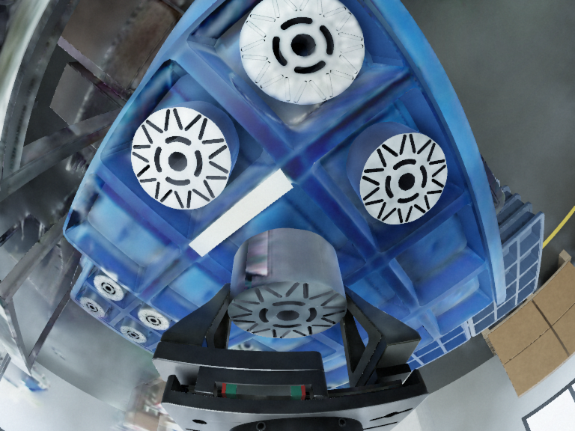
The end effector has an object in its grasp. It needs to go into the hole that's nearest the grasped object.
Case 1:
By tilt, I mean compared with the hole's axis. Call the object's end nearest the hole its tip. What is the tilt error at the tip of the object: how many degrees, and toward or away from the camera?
8° toward the camera
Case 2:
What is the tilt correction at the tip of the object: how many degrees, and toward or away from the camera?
8° away from the camera
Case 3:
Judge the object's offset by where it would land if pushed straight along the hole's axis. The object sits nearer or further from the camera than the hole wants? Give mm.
Nearer, 19.7 mm.
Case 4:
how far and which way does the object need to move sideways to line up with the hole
3.7 mm right
